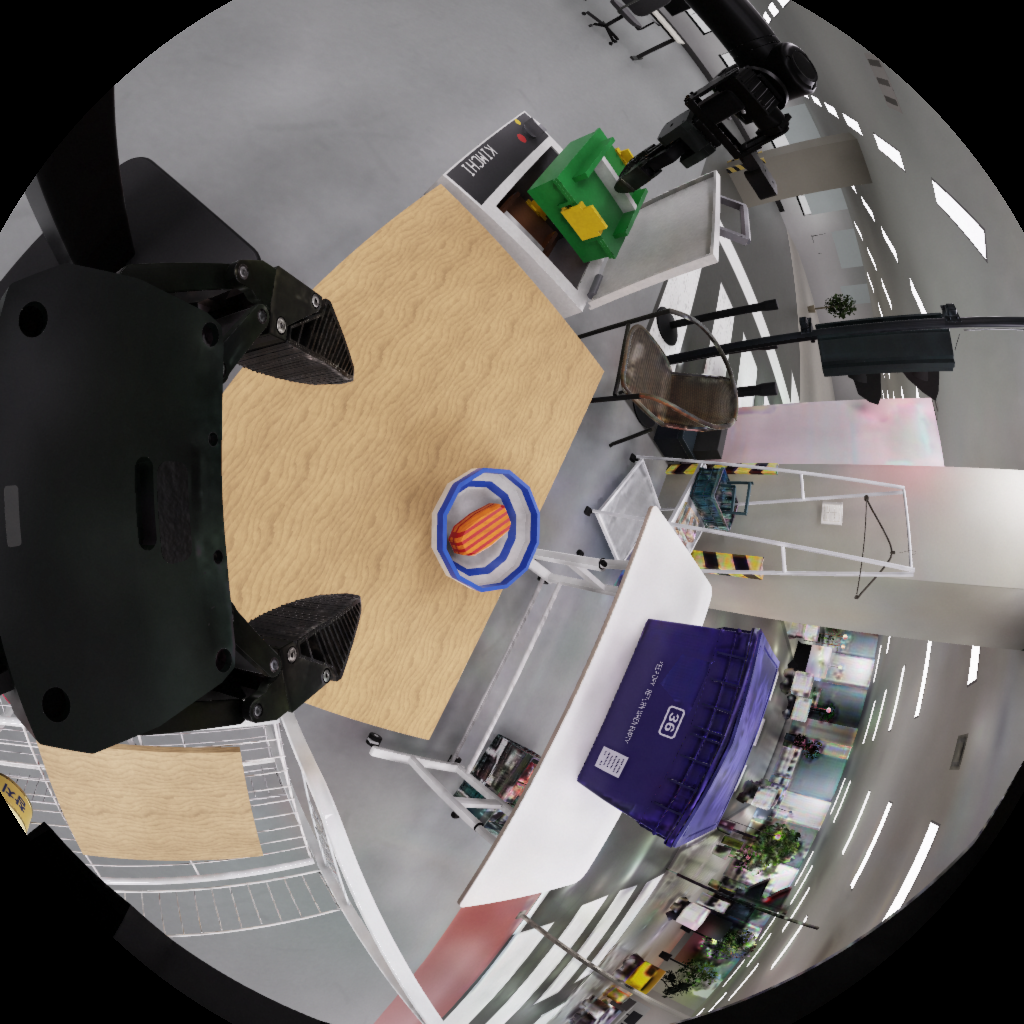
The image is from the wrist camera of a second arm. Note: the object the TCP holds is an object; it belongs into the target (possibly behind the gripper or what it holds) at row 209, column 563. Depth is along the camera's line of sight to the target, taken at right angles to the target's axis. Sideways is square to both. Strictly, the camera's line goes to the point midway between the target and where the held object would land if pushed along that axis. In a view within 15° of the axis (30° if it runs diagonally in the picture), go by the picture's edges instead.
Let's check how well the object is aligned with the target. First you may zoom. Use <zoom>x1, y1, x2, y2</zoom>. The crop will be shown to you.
<zoom>400, 30, 670, 300</zoom>
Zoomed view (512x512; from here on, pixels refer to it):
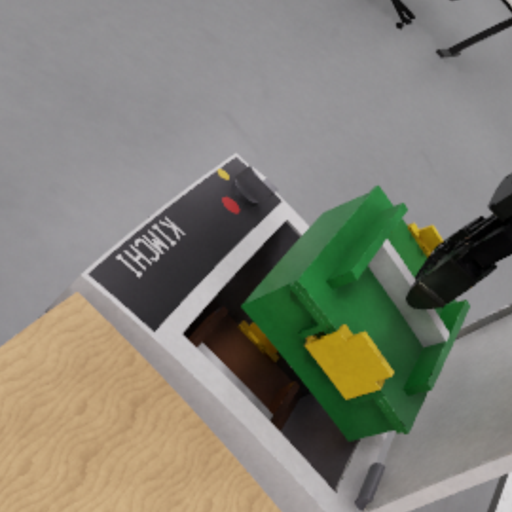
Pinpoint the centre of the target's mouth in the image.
(310, 339)
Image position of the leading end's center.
(336, 318)
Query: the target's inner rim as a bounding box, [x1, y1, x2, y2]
[181, 219, 401, 493]
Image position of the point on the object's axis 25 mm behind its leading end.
(359, 309)
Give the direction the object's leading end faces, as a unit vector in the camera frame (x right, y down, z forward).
[-0.68, -0.17, 0.71]
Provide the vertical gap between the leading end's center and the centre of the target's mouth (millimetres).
21
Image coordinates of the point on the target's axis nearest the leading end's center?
(329, 329)
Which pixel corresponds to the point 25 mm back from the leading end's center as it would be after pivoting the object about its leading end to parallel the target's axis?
(358, 306)
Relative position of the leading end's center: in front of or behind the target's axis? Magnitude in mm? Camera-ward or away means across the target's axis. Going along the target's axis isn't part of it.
Can't tell exactly from this view: somewhere between 17 mm behind and 31 mm behind. I'd look again from closer, or from another side.
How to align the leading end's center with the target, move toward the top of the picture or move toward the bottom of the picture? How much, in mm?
6 mm down
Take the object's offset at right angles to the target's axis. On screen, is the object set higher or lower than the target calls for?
higher
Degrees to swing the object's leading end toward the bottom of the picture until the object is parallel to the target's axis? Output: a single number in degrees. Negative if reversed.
7
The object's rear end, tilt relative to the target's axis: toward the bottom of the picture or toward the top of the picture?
Down
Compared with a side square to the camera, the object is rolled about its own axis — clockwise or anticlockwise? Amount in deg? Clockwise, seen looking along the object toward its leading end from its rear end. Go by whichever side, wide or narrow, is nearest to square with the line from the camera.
20° anticlockwise
